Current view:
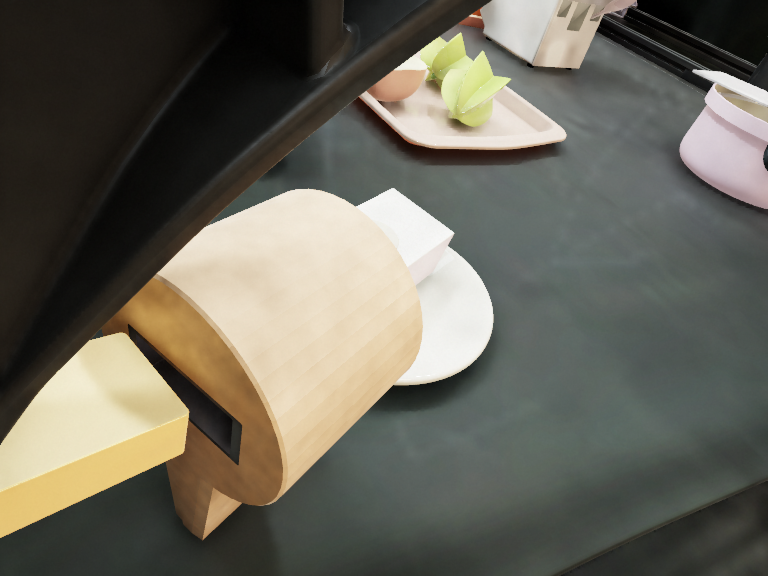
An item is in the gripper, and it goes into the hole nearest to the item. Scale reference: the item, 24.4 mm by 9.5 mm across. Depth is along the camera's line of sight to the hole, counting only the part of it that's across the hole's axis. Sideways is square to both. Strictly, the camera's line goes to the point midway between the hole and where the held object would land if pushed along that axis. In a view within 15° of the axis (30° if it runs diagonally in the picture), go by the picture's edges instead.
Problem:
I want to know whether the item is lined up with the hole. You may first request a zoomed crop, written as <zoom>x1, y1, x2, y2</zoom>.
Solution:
<zoom>0, 180, 320, 500</zoom>
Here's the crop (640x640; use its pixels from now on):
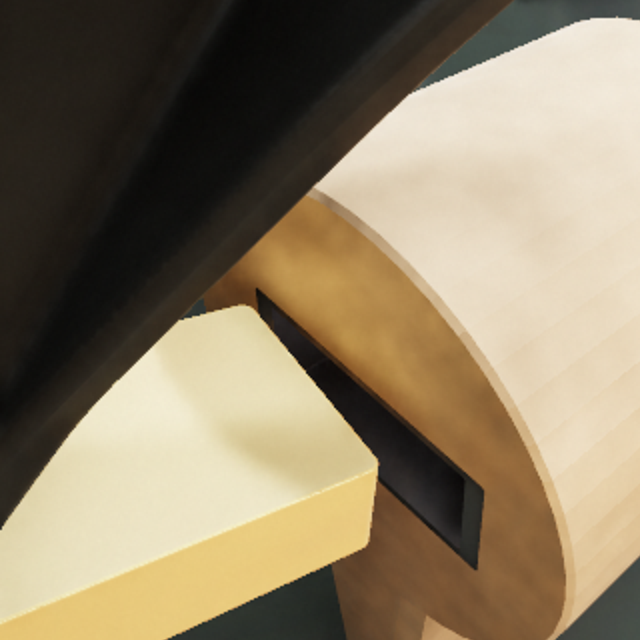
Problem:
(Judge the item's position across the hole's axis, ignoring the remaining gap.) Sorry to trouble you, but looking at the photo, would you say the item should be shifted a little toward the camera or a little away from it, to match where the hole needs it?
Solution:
away
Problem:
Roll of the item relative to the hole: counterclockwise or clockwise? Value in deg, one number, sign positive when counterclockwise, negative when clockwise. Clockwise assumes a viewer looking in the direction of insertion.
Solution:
+5
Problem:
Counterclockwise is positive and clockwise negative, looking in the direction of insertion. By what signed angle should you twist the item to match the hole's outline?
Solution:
-5°
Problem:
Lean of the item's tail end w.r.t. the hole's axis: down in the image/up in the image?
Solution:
up
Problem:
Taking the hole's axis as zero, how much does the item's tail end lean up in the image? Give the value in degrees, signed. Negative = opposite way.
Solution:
+14
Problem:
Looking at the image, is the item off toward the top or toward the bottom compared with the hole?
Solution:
It's off toward the top of the image.
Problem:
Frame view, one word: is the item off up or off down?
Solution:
up
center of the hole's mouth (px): x=365, y=428
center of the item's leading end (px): x=308, y=418
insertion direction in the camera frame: [0.58, -0.43, 0.69]
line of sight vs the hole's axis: 70°
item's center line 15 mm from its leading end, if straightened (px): x=143, y=524
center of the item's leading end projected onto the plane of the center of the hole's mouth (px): x=350, y=391
